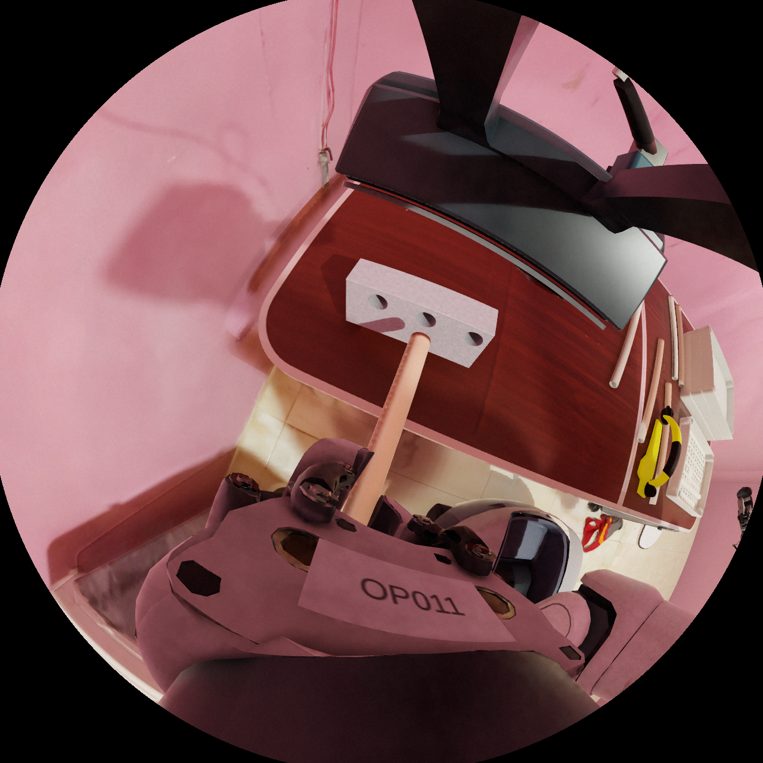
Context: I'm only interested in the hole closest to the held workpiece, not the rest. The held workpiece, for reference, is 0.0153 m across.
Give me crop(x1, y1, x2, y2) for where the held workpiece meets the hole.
crop(370, 300, 500, 430)
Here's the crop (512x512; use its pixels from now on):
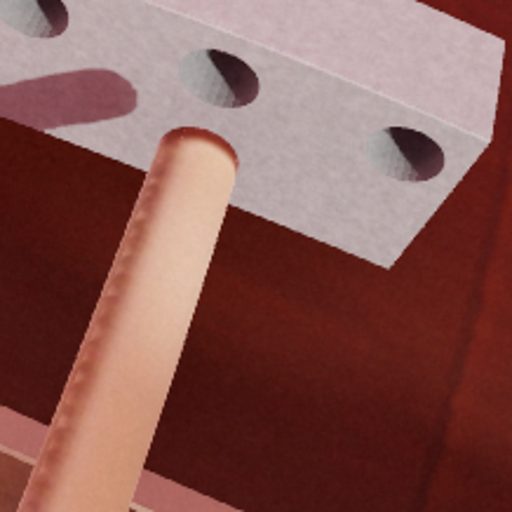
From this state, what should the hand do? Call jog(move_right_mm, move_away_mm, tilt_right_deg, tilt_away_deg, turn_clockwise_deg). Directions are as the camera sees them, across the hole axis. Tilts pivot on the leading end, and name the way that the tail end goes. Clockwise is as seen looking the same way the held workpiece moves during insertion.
jog(-1.5, 5.2, -1, 6, 0)
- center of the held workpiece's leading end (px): (198, 157)
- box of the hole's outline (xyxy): [178, 48, 259, 107]
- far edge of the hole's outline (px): (209, 104)
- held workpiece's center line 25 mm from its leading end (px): (162, 260)
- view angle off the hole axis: 49°
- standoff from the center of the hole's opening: 24 mm
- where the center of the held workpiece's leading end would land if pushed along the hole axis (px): (231, 65)
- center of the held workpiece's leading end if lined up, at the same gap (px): (184, 169)
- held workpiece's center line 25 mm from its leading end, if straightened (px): (156, 267)
